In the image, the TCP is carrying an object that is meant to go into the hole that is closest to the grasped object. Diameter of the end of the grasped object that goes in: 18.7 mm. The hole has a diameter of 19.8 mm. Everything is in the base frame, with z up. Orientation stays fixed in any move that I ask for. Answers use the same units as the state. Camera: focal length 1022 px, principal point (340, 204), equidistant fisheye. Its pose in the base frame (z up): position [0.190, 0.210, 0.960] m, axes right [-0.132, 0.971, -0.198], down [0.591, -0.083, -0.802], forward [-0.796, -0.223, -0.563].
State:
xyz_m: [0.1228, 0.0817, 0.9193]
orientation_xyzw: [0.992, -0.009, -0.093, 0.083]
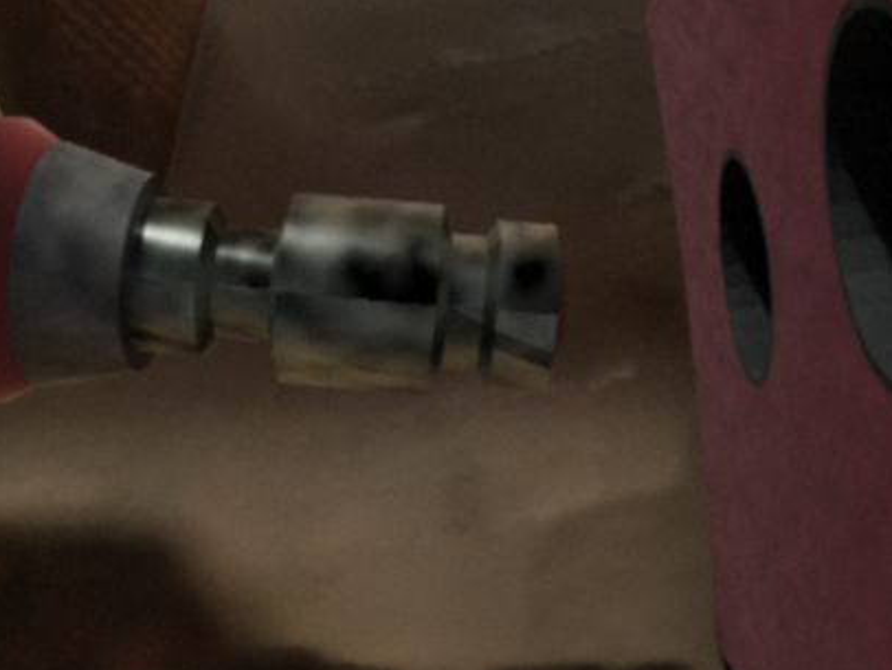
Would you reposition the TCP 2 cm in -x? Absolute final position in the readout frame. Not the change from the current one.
[0.1028, 0.0817, 0.9193]
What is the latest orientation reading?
[0.992, -0.009, -0.093, 0.083]
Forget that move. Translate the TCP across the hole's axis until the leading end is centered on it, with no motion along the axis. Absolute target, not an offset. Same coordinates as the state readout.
[0.1216, 0.0816, 0.9205]
